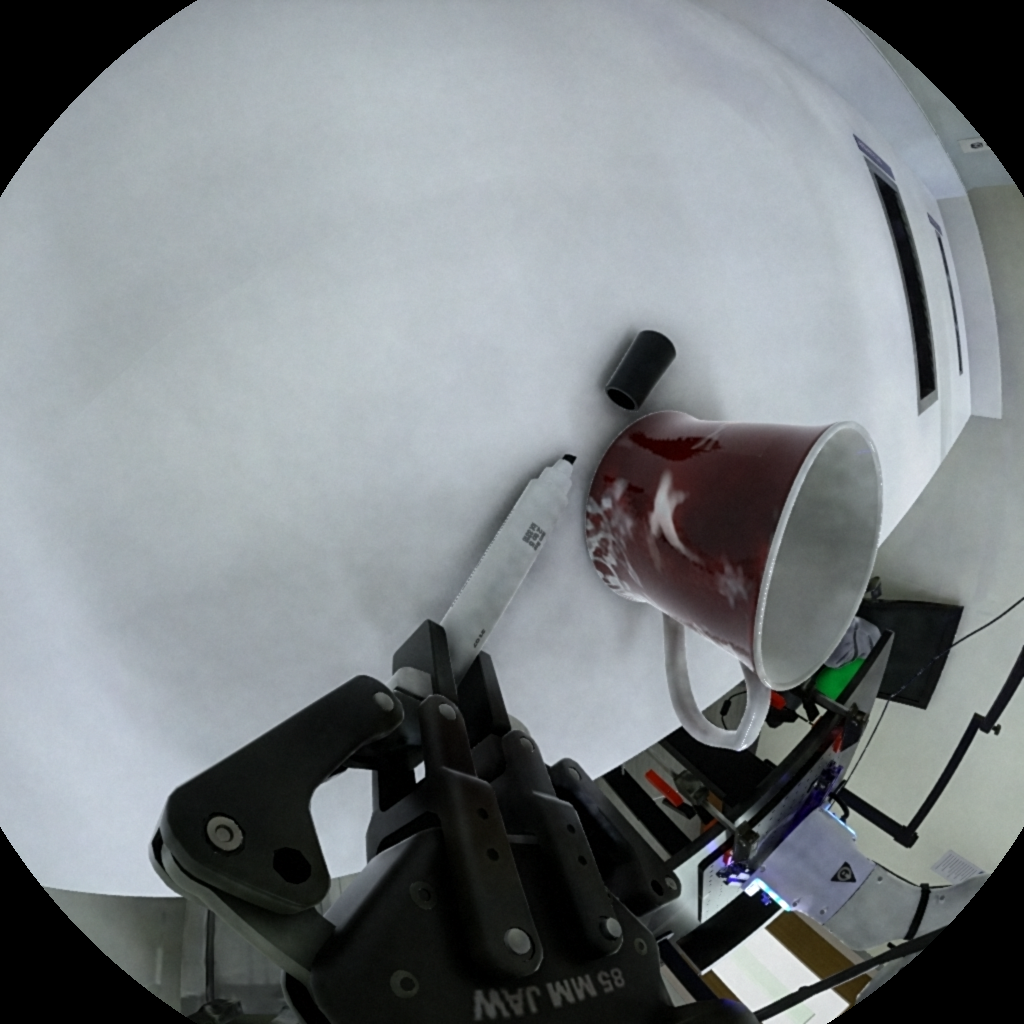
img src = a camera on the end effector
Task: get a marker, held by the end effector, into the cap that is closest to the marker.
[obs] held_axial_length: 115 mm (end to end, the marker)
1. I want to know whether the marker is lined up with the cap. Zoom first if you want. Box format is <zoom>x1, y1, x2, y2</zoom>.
<zoom>490, 290, 700, 500</zoom>
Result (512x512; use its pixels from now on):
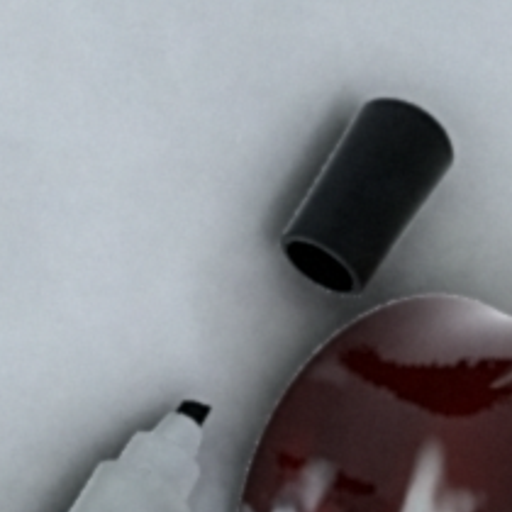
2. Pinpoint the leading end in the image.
[202, 401]
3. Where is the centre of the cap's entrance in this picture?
[320, 266]
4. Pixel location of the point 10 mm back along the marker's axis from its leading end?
[174, 448]
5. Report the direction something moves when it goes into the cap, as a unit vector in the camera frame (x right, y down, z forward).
[0.58, -0.82, 0.04]
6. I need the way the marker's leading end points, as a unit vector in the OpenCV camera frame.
[0.51, -0.80, 0.31]
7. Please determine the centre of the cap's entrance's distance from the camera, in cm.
17.2 cm
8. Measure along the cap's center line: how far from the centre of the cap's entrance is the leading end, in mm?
30 mm
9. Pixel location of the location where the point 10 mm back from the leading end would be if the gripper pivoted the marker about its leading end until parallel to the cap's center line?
[167, 450]
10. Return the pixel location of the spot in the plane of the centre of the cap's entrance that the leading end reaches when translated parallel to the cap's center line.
[297, 262]
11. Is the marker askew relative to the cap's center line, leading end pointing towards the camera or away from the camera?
away
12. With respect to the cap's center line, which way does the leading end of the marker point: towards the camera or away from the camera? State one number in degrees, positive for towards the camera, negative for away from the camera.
-15.4
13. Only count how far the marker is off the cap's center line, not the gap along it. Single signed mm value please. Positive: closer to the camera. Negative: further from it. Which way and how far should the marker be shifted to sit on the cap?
4
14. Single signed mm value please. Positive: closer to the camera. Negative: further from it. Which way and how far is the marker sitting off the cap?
-4
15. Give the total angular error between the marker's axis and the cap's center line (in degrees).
15.8
